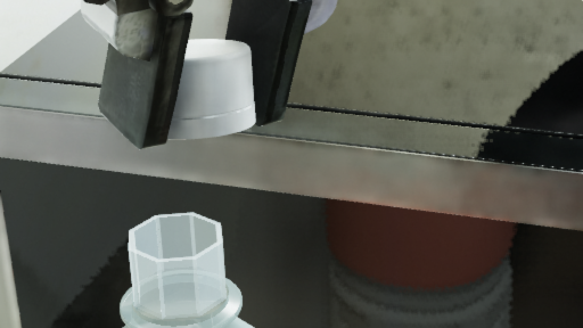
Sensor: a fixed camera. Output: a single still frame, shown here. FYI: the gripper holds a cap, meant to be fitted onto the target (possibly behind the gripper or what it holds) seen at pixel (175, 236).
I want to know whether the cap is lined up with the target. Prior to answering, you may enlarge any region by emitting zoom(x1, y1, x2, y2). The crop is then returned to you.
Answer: zoom(30, 10, 320, 300)
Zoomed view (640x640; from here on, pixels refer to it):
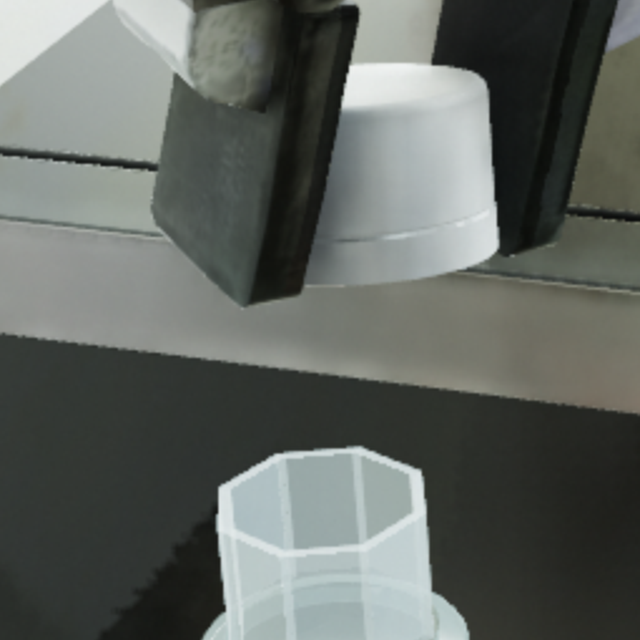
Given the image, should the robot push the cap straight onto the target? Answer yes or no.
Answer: No. Swing the cap's rear end 13 degrees to the near side, pivoting on its lower end. Shift the cap 7 mm left and 11 mm to the near side. Then push it straight on.
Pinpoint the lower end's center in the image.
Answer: (365, 255)
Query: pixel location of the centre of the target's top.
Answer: (321, 499)
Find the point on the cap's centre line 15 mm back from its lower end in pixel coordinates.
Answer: (356, 128)
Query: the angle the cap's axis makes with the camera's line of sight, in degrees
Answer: 77 degrees
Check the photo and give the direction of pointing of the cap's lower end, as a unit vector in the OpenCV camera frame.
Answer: [0.05, 0.97, 0.25]
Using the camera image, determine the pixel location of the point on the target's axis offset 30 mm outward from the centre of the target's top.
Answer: (302, 267)
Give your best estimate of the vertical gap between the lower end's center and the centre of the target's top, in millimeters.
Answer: 26 mm
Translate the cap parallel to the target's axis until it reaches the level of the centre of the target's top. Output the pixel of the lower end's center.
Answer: (379, 451)
